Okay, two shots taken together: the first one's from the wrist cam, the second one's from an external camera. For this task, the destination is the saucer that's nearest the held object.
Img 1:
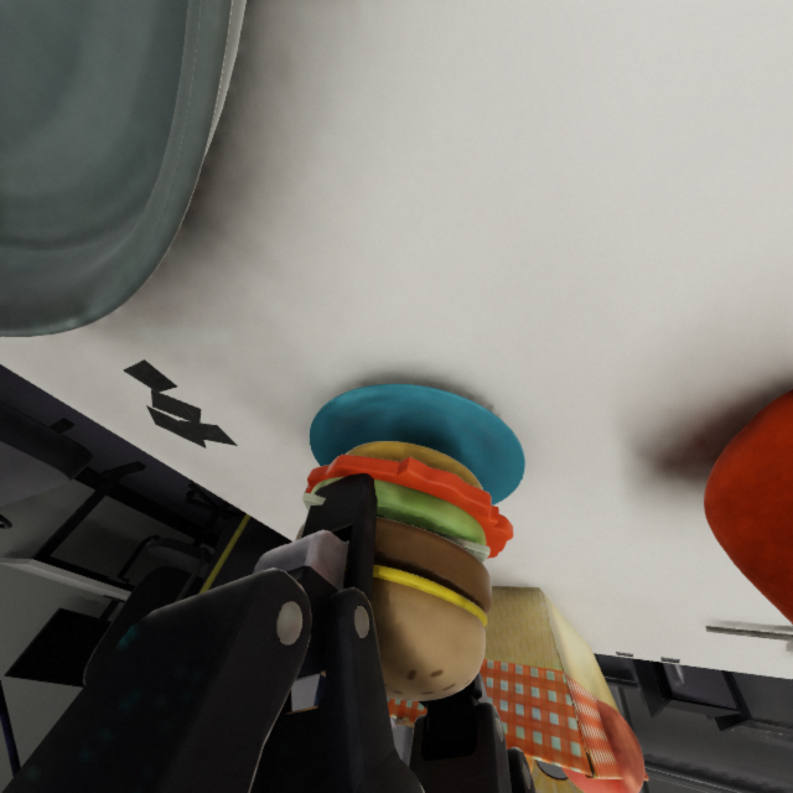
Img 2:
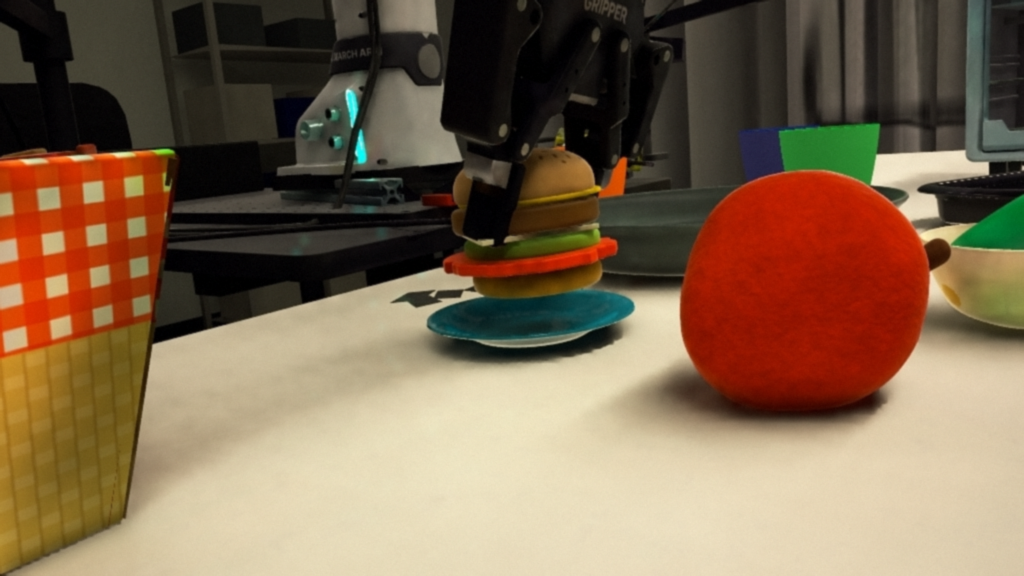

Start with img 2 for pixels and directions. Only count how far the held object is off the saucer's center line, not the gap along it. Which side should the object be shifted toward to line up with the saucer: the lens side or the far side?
the lens side
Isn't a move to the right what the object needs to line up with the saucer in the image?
No
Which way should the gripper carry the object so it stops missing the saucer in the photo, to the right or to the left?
It should carry it to the left.
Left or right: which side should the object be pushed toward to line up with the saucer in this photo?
left
